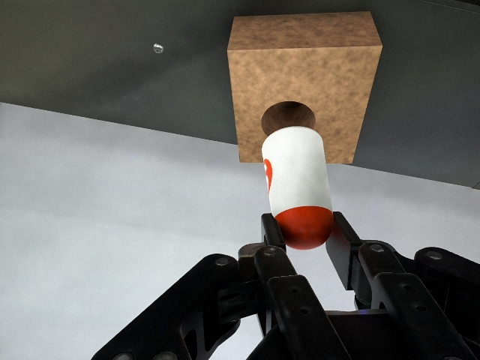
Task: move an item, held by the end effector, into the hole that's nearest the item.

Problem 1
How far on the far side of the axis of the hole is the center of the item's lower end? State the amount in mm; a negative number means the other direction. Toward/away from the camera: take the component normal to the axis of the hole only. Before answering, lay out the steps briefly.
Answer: Leading end at [291, 143], hole at [288, 123]
Gap along the axis ≈ 28.5 mm
Pushed straight in, it lands at [290, 111]
Its miss has a component of 11.9 px towards the camera
Scale that way ≈ 1.26 px/mm
Offset = 11.9 / 1.26 = 9.4 mm
So: -9.4
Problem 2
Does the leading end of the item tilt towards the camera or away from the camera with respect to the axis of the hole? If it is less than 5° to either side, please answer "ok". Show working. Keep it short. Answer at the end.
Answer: If it were straight, the item would be seen about 44° from end-on
It's seen about 53° from end-on
Its tail end leans 53 - 44 = 9° away from the camera, so its leading end points towards the camera
So: towards
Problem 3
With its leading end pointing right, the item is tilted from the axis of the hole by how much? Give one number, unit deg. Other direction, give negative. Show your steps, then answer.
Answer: Leading end at [291, 143]
50 mm back along its center line: [303, 226]
If it were straight, that would be at [292, 218]
The difference has a component of 11.0 px right
At about 2.15 px/mm, that's 11.0 / 2.15 = 5.1 mm
Its tail end leans asin(5.1 / 50) = 6° that way, so its leading end points left
So: -6
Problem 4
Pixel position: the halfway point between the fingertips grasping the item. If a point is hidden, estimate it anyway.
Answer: [299, 229]
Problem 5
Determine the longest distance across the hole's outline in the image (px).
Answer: 55 px
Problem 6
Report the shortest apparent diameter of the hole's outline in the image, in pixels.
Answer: 42 px
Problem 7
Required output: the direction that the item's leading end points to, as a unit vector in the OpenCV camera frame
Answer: [-0.04, -0.85, 0.52]
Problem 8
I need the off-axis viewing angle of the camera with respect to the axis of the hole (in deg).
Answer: 40°
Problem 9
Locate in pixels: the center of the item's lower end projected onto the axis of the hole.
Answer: [288, 155]
